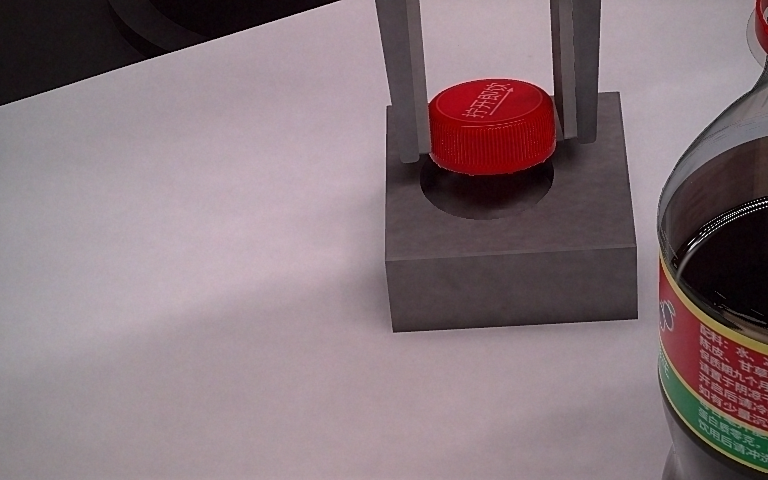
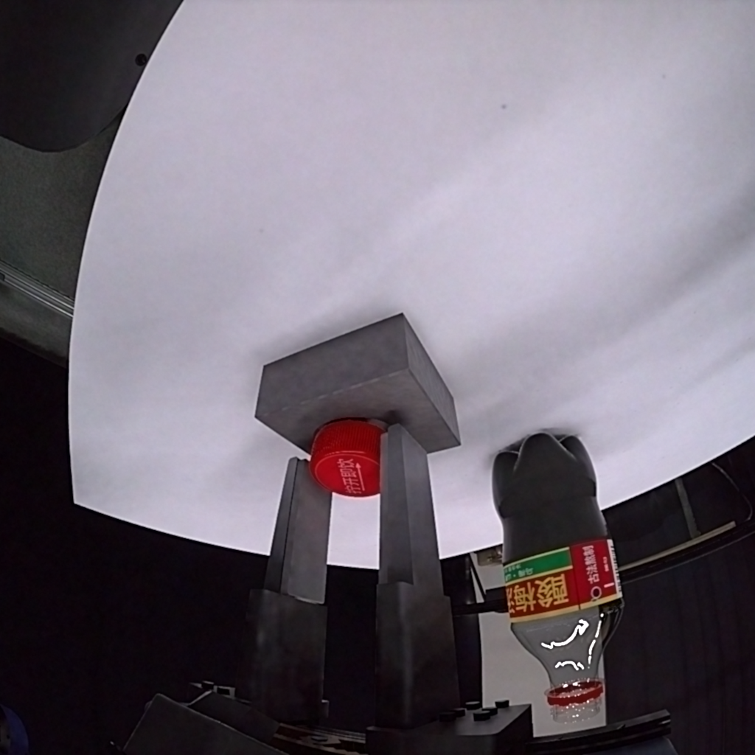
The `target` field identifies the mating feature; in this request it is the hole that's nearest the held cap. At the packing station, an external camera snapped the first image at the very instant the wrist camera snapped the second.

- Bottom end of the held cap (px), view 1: [492, 149]
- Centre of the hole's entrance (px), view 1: [486, 175]
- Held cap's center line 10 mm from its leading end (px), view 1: [489, 110]
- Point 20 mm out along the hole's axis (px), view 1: [482, 109]
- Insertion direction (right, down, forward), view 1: [0.08, 0.74, 0.66]
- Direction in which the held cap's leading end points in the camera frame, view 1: [0.08, 0.89, 0.45]
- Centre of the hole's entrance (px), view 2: [355, 438]
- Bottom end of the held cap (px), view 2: [356, 448]
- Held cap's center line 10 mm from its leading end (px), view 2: [352, 470]
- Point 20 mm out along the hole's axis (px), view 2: [356, 489]
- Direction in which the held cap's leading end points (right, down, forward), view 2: [0.08, -0.64, 0.76]
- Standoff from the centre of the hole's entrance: 5.4 mm
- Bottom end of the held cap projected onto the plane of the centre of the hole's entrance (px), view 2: [355, 434]
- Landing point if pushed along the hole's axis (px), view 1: [493, 167]

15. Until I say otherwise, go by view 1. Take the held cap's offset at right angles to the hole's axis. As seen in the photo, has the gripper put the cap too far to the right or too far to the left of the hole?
It has put it too far to the right.

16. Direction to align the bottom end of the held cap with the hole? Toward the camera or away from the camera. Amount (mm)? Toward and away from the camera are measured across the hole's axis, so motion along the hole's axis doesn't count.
Toward, 2.8 mm

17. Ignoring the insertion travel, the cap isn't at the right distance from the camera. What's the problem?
It's too far from the camera.

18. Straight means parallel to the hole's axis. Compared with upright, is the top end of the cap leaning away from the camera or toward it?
away

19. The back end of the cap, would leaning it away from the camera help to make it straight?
No
